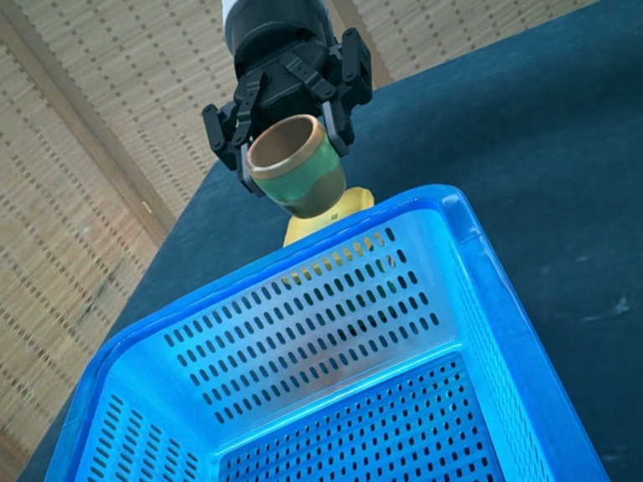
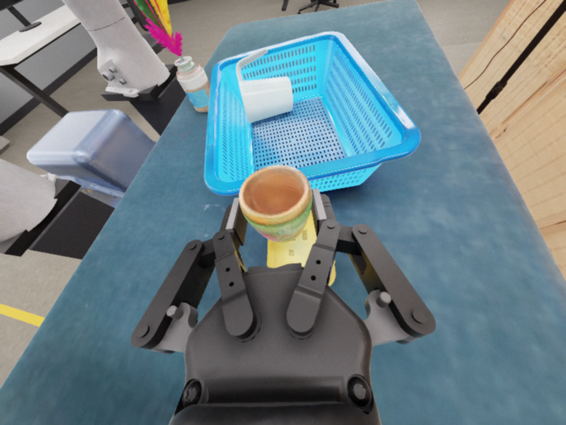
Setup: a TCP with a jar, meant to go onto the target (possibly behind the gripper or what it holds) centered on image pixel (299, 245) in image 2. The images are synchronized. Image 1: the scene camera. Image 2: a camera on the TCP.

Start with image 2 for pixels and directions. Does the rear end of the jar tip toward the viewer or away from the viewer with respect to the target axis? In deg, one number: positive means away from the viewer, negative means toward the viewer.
8.2
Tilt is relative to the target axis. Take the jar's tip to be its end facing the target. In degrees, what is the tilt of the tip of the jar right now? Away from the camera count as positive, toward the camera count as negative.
-8.2°
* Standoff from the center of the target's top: 29.8 mm
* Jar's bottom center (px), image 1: (318, 197)
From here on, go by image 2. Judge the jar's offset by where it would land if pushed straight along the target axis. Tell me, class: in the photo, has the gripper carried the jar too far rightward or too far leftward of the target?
It has carried it too far leftward.
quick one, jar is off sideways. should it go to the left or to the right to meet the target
to the right
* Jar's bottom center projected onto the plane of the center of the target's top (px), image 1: (338, 229)
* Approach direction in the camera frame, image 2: [0.14, 0.45, 0.88]
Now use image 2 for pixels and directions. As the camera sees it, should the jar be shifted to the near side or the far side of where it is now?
the near side
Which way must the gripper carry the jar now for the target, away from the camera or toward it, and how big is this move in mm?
Toward the camera, 17.3 mm.
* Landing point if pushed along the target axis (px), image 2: (286, 233)
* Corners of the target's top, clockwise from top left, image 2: (271, 213), (324, 210), (334, 284), (269, 285)
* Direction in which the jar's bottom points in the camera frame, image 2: [0.14, 0.58, 0.80]
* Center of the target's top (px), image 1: (322, 226)
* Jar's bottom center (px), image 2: (282, 223)
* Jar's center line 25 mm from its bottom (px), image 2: (278, 209)
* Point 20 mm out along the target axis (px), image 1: (309, 205)
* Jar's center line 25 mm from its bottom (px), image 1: (301, 171)
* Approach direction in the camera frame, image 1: [0.47, 0.76, 0.45]
